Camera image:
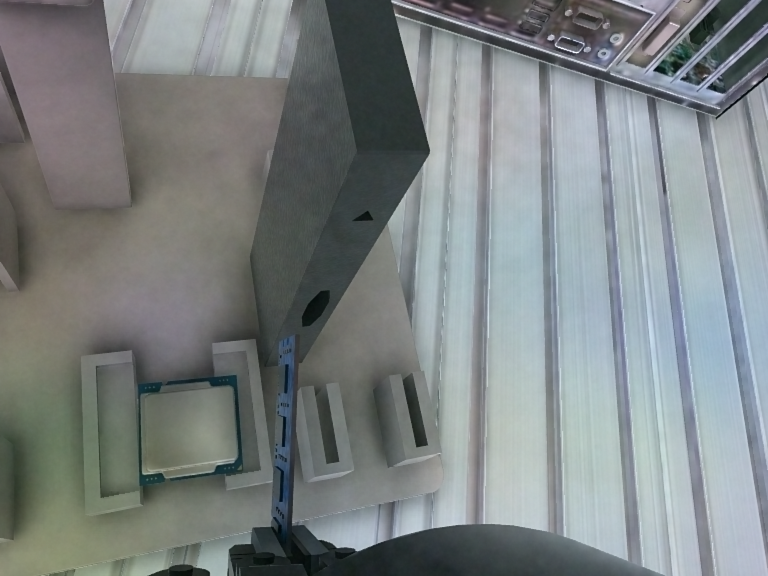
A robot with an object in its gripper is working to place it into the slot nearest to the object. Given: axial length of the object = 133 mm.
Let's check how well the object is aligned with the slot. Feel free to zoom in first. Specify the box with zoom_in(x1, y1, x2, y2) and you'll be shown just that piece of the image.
zoom_in(70, 106, 540, 576)
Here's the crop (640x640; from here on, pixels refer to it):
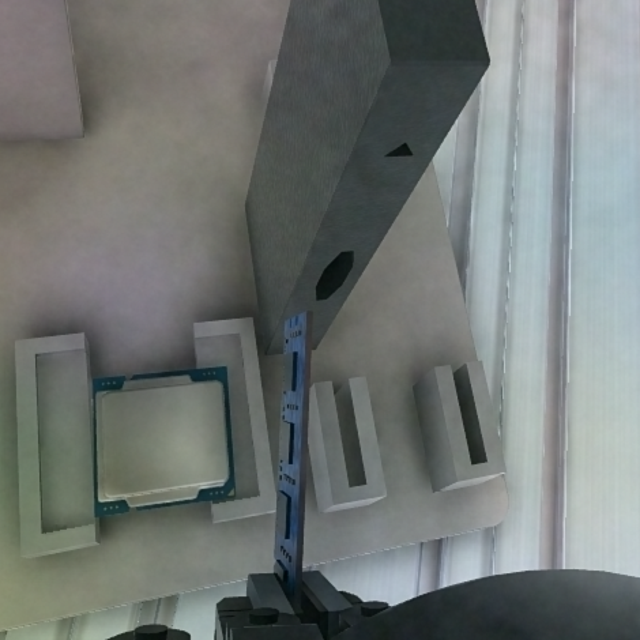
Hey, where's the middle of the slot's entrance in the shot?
(333, 277)
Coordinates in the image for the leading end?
(297, 316)
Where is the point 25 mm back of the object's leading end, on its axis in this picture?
(292, 431)
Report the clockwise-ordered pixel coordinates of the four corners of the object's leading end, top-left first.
(284, 321), (306, 310), (313, 311), (290, 321)
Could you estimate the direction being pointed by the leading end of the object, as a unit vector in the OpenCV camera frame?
[0.02, -0.99, 0.16]
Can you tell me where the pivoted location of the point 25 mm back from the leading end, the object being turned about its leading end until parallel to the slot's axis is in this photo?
(314, 428)
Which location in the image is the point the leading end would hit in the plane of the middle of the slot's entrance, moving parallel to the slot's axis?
(289, 263)
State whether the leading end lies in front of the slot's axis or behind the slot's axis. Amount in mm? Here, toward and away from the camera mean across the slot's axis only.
14.2 mm in front
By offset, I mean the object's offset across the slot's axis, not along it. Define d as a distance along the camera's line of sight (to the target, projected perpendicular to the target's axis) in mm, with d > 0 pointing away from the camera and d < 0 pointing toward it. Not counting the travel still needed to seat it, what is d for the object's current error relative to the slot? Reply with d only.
-14.2
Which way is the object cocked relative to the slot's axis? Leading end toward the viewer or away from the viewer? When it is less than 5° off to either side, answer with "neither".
Toward
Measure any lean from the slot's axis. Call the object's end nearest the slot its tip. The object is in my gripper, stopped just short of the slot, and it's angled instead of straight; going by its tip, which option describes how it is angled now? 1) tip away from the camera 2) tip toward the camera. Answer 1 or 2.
2
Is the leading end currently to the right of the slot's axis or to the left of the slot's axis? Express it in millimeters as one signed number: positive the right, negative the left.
-9.5
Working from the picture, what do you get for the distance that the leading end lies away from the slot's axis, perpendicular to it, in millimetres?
17.1
